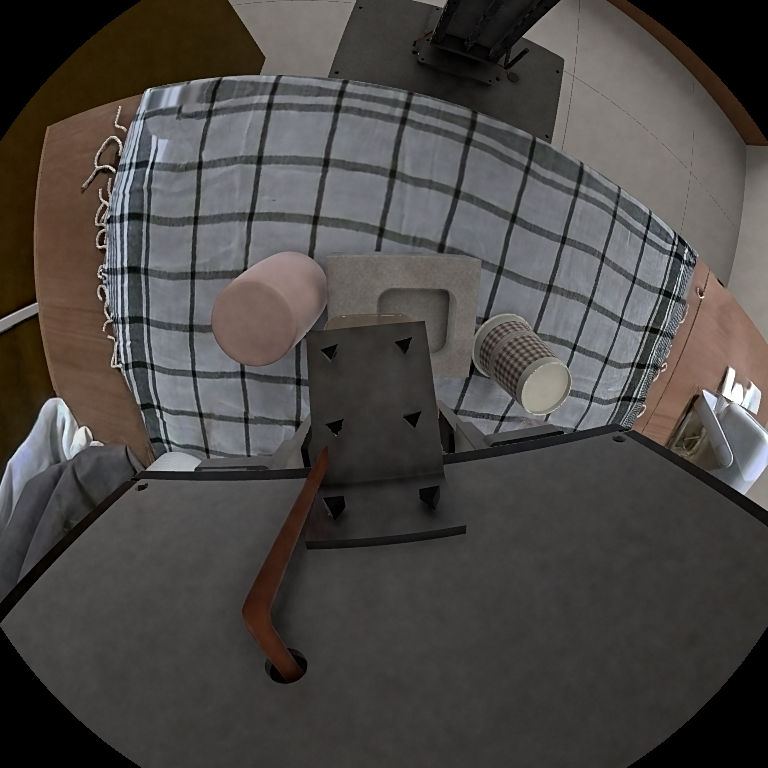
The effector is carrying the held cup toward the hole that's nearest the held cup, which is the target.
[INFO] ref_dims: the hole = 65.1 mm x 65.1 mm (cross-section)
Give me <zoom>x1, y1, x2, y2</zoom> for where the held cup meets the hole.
<zoom>230, 160, 520, 450</zoom>
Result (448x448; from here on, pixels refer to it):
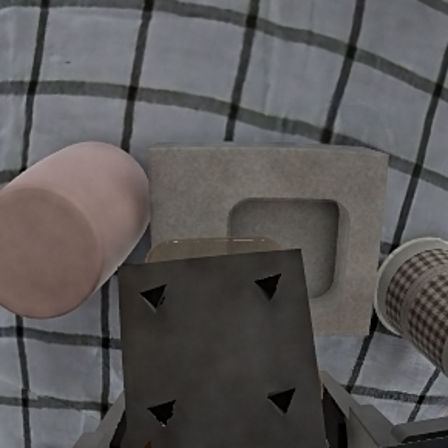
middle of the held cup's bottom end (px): (217, 301)
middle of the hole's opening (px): (288, 258)
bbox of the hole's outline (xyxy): [226, 197, 352, 314]
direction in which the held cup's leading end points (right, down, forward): [-0.08, -0.54, 0.84]
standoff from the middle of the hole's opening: 34.7 mm
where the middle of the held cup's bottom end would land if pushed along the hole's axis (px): (215, 276)
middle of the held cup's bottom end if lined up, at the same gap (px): (299, 280)
